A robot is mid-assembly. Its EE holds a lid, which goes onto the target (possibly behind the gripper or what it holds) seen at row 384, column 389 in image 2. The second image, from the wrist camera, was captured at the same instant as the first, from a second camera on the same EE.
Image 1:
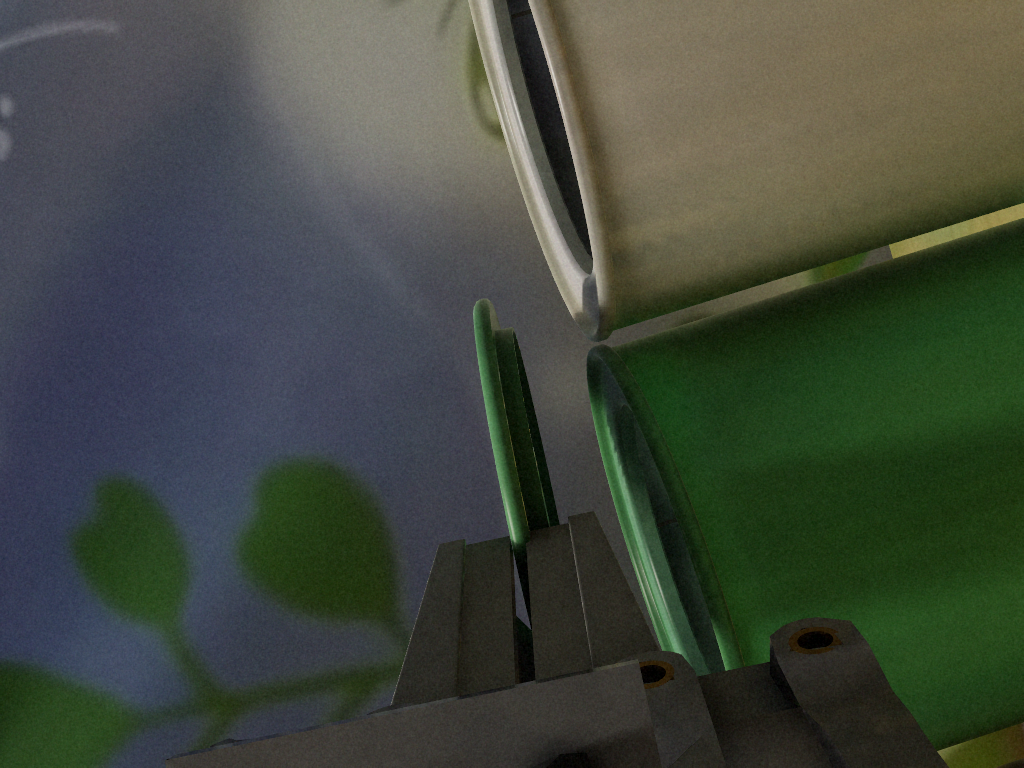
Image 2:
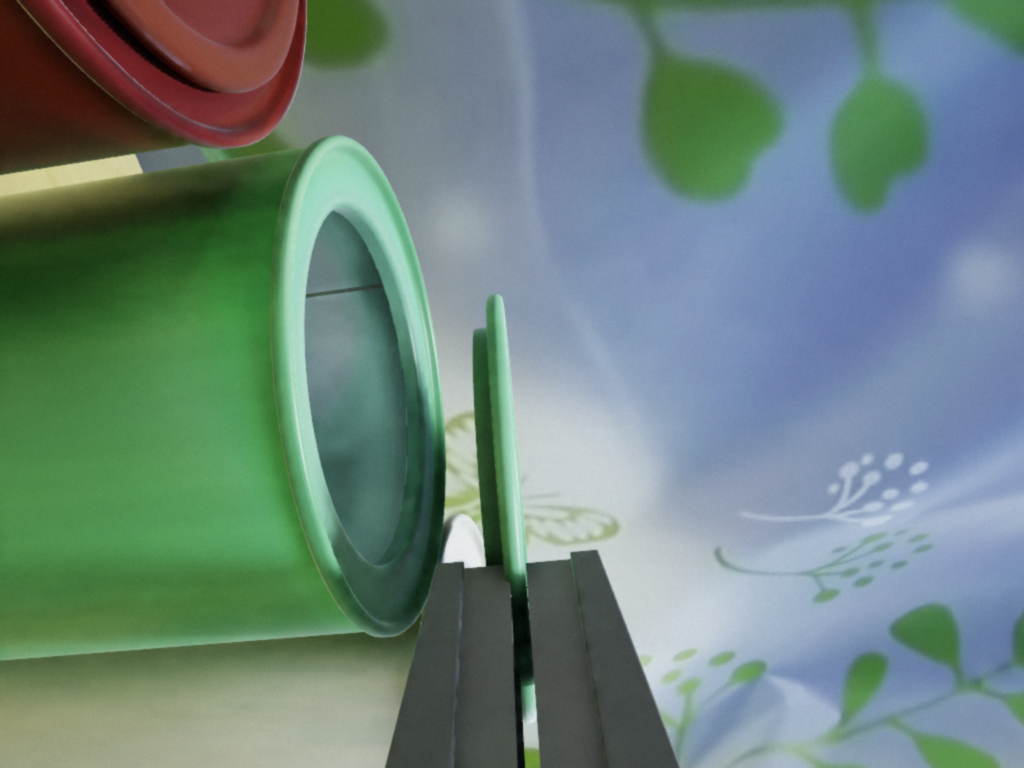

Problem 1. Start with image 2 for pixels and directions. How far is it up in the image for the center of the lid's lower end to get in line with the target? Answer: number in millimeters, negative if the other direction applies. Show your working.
Leading end at (490, 502), target at (389, 384)
Gap along the axis ≈ 18.8 mm
Pushed straight on, it lands at (405, 509)
Its miss has a component of 126.7 px down in the image
Scale that way ≈ 4.63 px/mm
Offset = 126.7 / 4.63 = 27.4 mm
So: 27.4
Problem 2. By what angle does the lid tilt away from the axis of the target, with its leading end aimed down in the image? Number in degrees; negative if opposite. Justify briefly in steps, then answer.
Leading end at (490, 502)
10 mm back along its center line: (537, 498)
If it were straight, that would be at (536, 497)
The difference has a component of 0.7 px down in the image
At about 4.72 px/mm, that's 0.7 / 4.72 = 0.1 mm
Its back end leans asin(0.1 / 10) = 1° that way, so its leading end points up in the image
So: -1
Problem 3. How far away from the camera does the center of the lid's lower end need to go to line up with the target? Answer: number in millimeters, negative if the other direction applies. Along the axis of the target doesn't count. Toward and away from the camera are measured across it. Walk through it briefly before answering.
Image 2: leading end at (490, 502), target at (389, 384)
Image 1: leading end at (551, 507), target at (660, 576)
Let g be the gap along the axis, d the offset away from image 2's camera, and s the offset downward in image 2
s ≈ 27.3 mm
In image 2 it looks 18.4 mm out along the axis: 0.96 g + 0.28 d - 0.02 s = 18.4
In image 1 it looks -19.7 mm across the axis (down is positive): -0.78 d - 0.62 s = -19.7
Solving: g = 18.7 mm, d = 3.6 mm
So: -3.6
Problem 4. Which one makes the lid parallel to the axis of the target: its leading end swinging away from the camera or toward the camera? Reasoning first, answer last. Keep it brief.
Leading end at (490, 502)
10 mm back along its center line: (537, 498)
If it were straight, that would be at (536, 497)
The difference has a component of 0.8 px away from the camera
At about 0.65 px/mm, that's 0.8 / 0.65 = 1.2 mm
Its back end leans asin(1.2 / 10) = 7° that way, so its leading end points toward the camera
So: Away
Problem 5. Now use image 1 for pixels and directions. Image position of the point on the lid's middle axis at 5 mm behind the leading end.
(527, 512)
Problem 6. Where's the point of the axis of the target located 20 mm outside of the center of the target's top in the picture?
(572, 604)
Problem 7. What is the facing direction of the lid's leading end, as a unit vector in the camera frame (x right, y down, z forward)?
[0.98, -0.21, -0.04]
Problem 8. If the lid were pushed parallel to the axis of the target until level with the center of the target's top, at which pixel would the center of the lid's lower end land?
(640, 479)
